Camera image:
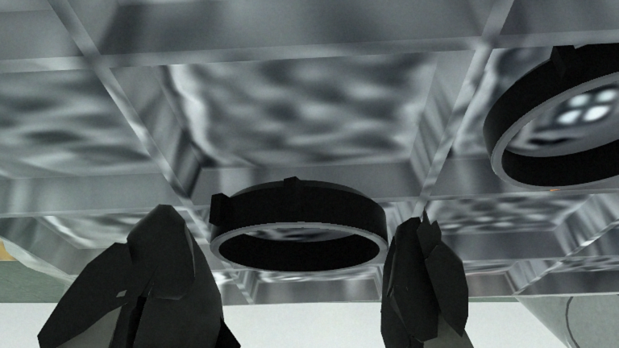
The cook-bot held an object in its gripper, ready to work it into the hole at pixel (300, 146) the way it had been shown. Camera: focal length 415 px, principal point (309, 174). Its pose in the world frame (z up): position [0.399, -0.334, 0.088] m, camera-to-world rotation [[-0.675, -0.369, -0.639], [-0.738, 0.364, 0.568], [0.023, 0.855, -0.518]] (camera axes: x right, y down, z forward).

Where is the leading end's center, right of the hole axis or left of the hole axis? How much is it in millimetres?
left, 0.3 mm
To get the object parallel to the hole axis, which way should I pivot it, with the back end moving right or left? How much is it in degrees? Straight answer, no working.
right, 1°
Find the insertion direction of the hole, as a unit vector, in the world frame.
[0.00, 0.00, -1.00]
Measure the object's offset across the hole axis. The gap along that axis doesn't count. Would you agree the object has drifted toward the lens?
No
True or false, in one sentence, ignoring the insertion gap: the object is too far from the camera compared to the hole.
True, it is too far from the camera.
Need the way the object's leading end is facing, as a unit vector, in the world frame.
[0.05, -0.07, -1.00]
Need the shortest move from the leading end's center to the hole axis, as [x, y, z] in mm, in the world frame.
[17.5, -16.8, 0.0]
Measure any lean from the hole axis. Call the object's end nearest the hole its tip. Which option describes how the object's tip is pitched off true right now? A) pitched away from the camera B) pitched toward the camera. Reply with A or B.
B
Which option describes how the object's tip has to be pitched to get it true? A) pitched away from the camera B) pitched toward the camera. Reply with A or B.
A
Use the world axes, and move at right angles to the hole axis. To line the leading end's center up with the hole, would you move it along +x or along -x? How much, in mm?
+x, 17.5 mm
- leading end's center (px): (299, 211)
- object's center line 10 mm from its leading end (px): (299, 246)
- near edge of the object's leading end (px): (299, 177)
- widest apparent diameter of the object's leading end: 159 px
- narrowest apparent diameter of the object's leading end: 58 px
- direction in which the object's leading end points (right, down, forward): [0.00, -0.90, 0.44]
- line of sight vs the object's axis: 69°
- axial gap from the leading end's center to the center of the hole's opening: 5.1 mm
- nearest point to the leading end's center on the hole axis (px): (300, 164)
